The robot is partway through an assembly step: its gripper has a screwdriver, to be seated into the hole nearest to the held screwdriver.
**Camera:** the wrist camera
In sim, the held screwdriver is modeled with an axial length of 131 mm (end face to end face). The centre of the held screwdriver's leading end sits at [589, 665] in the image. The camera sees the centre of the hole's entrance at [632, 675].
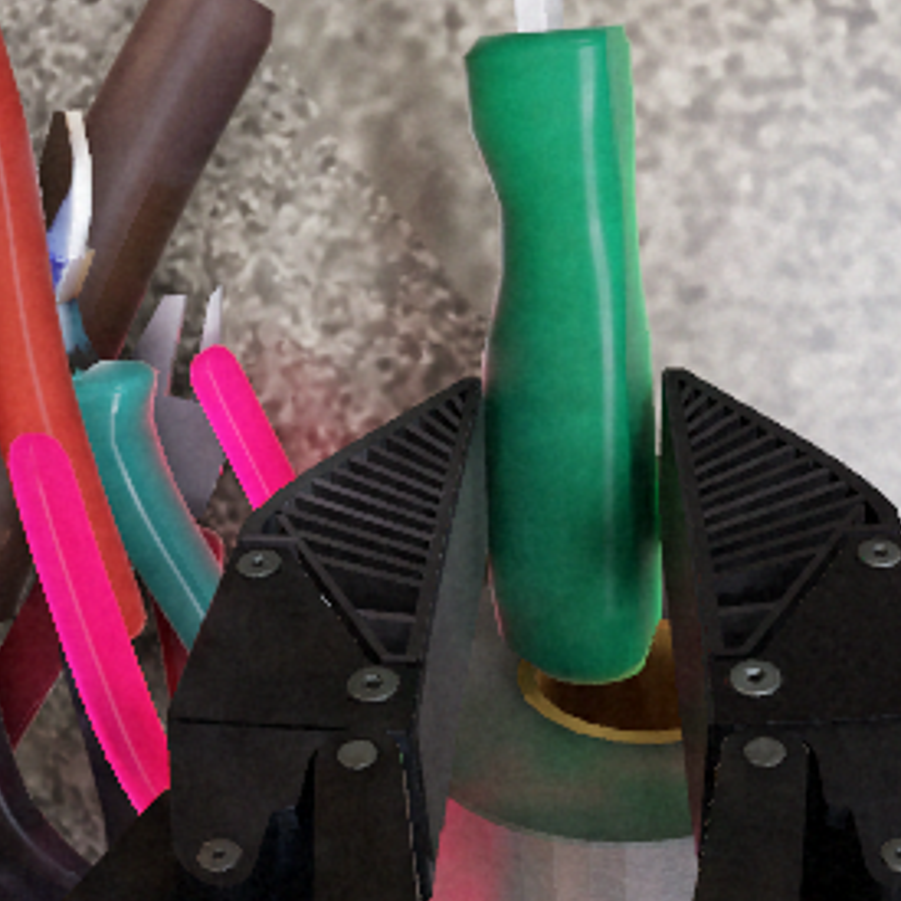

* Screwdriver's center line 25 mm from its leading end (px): [580, 520]
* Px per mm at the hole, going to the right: 6.5
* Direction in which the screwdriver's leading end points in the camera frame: [0.07, 0.97, 0.22]
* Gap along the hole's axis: 2.1 mm
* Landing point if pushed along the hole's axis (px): [589, 676]
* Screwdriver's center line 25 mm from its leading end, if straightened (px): [582, 528]
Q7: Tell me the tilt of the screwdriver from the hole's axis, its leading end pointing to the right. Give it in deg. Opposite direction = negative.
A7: 0.7
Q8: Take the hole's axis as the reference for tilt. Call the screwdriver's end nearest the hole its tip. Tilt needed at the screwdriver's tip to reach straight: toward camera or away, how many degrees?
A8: Away, 5.6°
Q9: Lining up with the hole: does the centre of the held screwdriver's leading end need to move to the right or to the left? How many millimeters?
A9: 6.5 mm right
